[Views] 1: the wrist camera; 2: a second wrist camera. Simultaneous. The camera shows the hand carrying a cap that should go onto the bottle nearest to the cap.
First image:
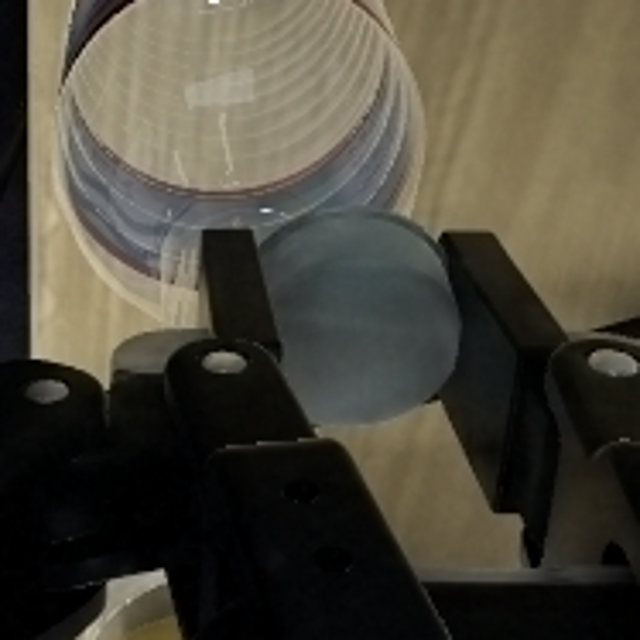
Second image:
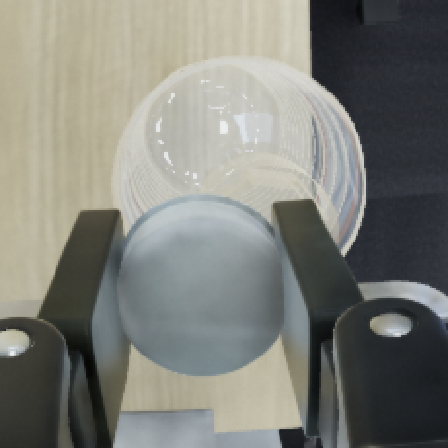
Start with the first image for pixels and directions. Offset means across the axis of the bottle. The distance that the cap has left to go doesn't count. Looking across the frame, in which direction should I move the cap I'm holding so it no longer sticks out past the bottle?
To the left.
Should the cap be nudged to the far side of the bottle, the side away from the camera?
Yes
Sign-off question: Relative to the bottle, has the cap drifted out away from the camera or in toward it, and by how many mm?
In toward the camera, 3 mm
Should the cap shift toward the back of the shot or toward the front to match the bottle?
Toward the back
